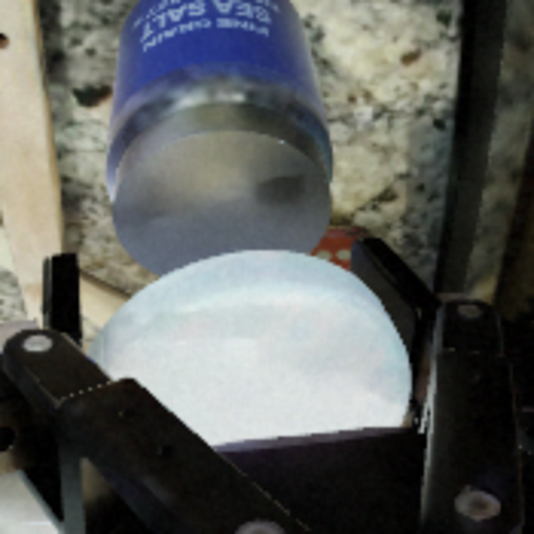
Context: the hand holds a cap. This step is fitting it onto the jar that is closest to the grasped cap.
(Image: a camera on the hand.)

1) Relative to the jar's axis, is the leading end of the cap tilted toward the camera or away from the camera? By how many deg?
away, 16.8 degrees
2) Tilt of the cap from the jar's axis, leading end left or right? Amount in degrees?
left, 9.1 degrees
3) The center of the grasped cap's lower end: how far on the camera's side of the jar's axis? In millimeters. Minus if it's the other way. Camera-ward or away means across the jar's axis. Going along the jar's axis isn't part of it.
9.5
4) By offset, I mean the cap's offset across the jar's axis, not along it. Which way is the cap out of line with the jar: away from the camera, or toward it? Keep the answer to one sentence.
It is out of line toward the camera.
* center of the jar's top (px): [223, 219]
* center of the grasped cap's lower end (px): [239, 391]
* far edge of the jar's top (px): [228, 289]
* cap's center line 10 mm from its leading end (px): [249, 424]
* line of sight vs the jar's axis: 45.5 degrees
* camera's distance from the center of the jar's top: 19.5 cm
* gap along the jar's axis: 58.1 mm
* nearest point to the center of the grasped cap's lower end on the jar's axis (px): [233, 414]
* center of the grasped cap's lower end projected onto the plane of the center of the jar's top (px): [227, 192]
